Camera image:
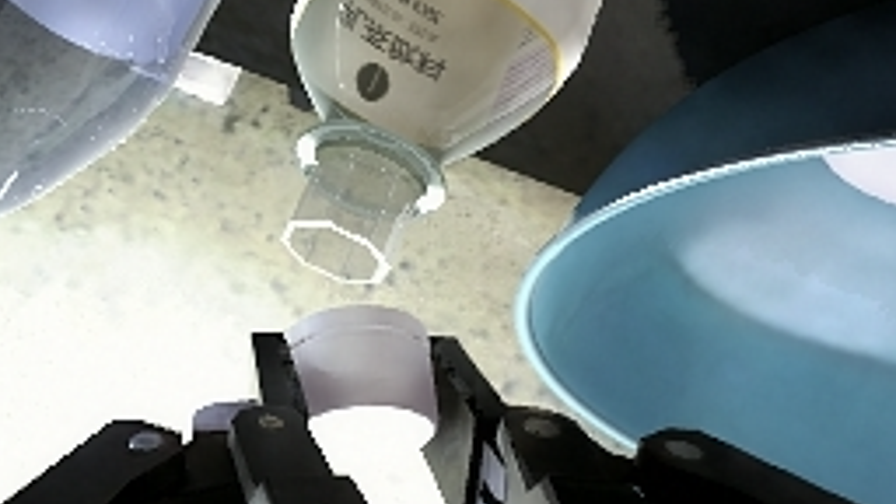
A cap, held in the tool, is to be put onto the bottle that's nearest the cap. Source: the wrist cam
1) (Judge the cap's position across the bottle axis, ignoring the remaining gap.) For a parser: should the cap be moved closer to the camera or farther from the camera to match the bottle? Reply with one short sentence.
It should be moved closer to the camera.
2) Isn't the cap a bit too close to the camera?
No
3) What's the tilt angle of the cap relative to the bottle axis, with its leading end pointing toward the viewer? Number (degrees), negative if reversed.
-13
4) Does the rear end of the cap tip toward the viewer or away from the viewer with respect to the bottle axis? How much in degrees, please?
13° toward
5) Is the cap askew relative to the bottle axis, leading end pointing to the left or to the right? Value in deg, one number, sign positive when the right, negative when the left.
-23
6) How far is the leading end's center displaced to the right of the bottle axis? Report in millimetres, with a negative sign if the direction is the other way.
10
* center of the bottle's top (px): (333, 253)
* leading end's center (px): (353, 343)
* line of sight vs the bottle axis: 64°
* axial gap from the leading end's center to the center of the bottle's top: 16 mm
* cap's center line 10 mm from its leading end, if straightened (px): (335, 387)
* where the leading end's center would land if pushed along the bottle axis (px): (379, 277)
